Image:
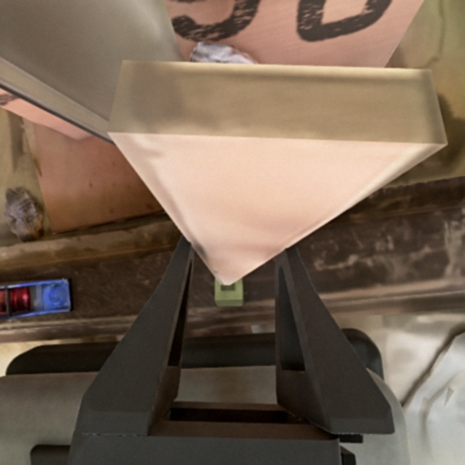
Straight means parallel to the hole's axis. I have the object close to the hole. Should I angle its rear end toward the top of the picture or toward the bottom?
Top
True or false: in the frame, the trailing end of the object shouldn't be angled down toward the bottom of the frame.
True
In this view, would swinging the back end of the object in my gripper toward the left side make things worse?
No
